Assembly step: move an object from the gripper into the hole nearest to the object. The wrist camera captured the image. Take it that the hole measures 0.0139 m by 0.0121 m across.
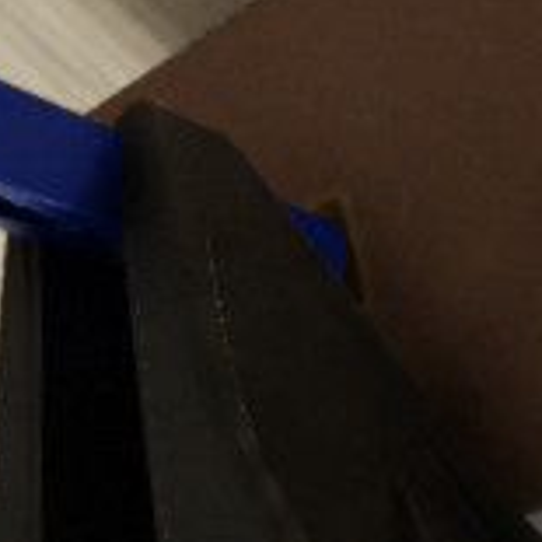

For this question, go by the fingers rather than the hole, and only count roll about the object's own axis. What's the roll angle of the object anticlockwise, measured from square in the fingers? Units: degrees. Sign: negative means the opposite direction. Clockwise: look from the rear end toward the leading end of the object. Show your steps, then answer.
Across its leading end, its midline runs from [301, 313] to [307, 231]
Square in the fingers, that would run from [310, 311] to [299, 233]
So it's rolled about 15° clockwise
So: -15
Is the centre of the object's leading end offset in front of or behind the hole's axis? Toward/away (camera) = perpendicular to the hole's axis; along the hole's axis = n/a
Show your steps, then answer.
Leading end at [304, 272], hole at [299, 279]
Gap along the axis ≈ 6.9 mm
Pushed straight in, it lands at [351, 282]
Its miss has a component of 51.8 px toward the viewer
Scale that way ≈ 7.95 px/mm
Offset = 51.8 / 7.95 = 6.5 mm
So: in front
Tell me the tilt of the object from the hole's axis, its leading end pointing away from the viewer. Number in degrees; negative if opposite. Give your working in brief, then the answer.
If it were straight, the object would be seen about 41° from end-on
It's seen about 40° from end-on
Its rear end leans 41 - 40 = 1° toward the viewer, so its leading end points away from the viewer
So: +1
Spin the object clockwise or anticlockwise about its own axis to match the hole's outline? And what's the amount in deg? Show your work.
Across its leading end, its midline runs from [301, 313] to [307, 231]
Matched to the hole, that would run from [312, 310] to [297, 234]
So it's rolled about 18° clockwise
So: 18° anticlockwise
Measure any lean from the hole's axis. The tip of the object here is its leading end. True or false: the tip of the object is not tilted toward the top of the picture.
True
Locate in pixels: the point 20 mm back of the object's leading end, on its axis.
[159, 217]
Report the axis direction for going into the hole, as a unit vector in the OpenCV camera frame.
[0.70, 0.21, 0.68]
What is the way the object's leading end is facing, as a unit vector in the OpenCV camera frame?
[0.66, 0.30, 0.69]
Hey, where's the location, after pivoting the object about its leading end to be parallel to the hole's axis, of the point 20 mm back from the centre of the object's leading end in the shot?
[150, 238]
